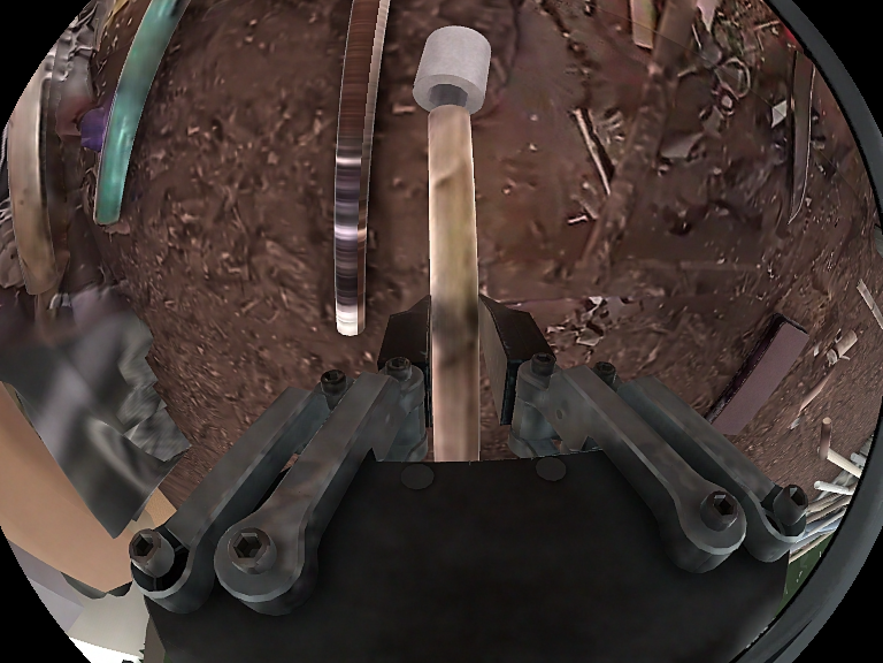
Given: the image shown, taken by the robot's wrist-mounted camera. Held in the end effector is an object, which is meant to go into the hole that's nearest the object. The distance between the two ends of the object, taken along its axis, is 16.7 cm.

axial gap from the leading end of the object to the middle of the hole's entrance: 1.1 cm
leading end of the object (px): [449, 116]
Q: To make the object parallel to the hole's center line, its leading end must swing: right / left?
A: right
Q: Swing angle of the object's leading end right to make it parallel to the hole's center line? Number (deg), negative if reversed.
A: 10
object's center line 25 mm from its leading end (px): [450, 163]
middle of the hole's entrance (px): [447, 97]
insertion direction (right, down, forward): [0.15, -0.99, -0.01]
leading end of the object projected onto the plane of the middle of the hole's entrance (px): [452, 98]
